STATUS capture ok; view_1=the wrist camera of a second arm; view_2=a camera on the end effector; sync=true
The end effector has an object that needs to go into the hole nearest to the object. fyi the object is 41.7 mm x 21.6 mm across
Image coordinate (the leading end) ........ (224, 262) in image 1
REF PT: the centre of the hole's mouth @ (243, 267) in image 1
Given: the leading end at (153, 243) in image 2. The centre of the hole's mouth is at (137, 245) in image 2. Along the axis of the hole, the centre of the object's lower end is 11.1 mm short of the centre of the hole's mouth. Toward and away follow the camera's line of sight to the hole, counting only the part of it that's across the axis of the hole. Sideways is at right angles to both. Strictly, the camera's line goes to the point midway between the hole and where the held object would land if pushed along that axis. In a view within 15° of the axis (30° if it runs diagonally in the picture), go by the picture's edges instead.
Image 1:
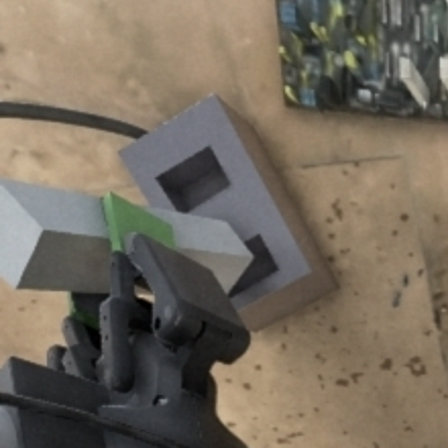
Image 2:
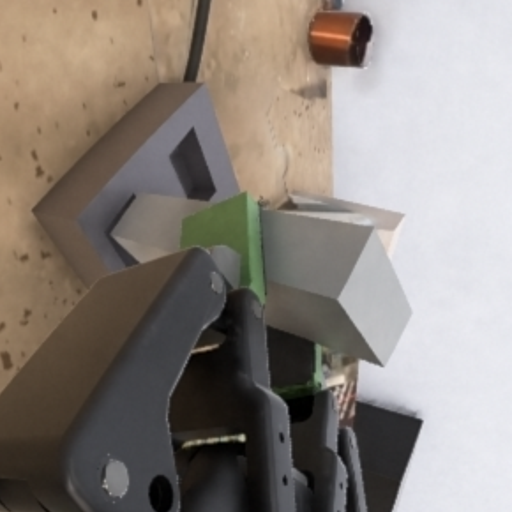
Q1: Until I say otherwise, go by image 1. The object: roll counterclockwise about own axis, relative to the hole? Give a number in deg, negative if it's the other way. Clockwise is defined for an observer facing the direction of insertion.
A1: +8

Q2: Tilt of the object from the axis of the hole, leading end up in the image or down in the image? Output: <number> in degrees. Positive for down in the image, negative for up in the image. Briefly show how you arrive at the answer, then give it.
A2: Leading end at (224, 262)
50 mm back along its center line: (143, 252)
If it were straight, that would be at (144, 223)
The difference has a component of 28.2 px down in the image
At about 1.97 px/mm, that's 28.2 / 1.97 = 14.3 mm
Its tail end leans asin(14.3 / 50) = 17° that way, so its leading end points up in the image
Final answer: -17

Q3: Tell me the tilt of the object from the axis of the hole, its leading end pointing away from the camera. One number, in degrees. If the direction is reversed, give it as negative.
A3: -1

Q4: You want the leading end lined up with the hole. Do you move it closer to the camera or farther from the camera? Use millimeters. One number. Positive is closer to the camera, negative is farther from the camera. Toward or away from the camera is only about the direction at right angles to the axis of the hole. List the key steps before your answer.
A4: Image 1: leading end at (224, 262), hole at (243, 267)
Image 2: leading end at (153, 243), hole at (137, 245)
Let g be the gap along the axis, d the offset away from image 1's camera, and s the offset downward in image 1
s ≈ 2.5 mm
In image 1 it looks 9.2 mm out along the axis: 0.63 g + 0.78 d = 9.2
In image 2 it looks 6.6 mm out along the axis: 0.76 g - 0.09 d - 0.64 s = 6.6
Solving: g = 11.1 mm, d = 2.8 mm
Final answer: +2.8

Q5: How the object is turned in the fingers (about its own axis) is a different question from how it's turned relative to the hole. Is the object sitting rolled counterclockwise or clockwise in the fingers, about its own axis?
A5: counterclockwise

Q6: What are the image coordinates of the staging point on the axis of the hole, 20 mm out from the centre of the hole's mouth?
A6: (217, 254)

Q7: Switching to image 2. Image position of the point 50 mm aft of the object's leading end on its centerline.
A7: (231, 265)

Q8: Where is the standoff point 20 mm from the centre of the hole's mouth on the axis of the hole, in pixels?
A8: (172, 254)

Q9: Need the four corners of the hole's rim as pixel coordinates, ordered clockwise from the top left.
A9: (133, 192), (167, 258), (142, 294), (102, 230)

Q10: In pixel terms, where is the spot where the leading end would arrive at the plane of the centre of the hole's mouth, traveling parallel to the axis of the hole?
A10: (135, 239)

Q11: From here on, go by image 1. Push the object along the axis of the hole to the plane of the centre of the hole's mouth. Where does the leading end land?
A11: (238, 269)
